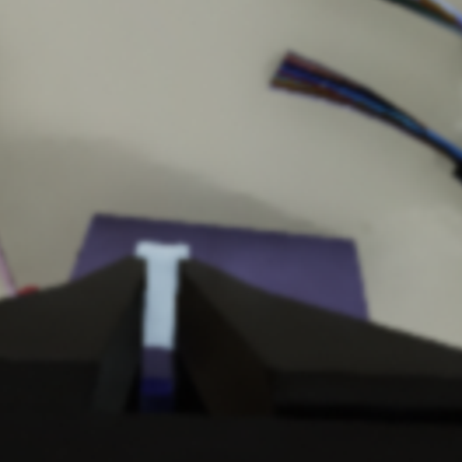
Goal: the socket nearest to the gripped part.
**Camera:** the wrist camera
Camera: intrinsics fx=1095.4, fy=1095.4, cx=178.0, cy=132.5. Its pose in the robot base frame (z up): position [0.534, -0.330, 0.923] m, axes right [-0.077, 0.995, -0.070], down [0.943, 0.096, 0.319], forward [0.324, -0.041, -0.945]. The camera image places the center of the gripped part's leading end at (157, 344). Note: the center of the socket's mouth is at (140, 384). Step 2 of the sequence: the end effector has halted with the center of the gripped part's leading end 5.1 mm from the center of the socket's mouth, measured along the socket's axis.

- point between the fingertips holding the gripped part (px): (158, 304)
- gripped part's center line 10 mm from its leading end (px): (163, 275)
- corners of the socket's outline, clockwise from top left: (112, 372), (172, 379), (170, 396), (108, 389)
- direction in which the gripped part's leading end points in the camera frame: [-0.08, 0.95, 0.32]
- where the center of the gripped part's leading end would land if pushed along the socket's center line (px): (155, 379)
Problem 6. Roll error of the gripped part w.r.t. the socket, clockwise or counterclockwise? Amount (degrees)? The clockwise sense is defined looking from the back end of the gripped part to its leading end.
Unclear from this view: probably between 17.0° clockwise and 12.0° counterclockwise. I'd look again from closer, or from another side.
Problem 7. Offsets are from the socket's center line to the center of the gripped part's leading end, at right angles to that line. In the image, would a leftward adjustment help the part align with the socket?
Yes
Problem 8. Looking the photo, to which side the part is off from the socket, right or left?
Right
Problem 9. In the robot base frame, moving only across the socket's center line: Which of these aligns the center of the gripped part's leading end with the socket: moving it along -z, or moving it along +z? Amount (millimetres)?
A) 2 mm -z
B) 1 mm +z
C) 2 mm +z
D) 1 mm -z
C
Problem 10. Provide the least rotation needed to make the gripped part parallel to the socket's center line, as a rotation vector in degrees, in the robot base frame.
[0, 0, 0]
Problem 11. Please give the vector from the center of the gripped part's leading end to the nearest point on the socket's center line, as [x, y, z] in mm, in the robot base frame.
[0.0, -1.7, 1.7]
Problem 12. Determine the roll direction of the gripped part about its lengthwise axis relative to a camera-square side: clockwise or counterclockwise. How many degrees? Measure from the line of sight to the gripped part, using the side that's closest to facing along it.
Hard to tell from this view: somewhere between 12.0° clockwise and 17.0° counterclockwise. I'd look again from closer, or from another side.
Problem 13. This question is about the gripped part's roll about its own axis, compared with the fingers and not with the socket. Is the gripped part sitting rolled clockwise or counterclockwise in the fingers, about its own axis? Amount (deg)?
Hard to tell from this view: somewhere between 28.0° clockwise and 1.0° counterclockwise. I'd look again from closer, or from another side.
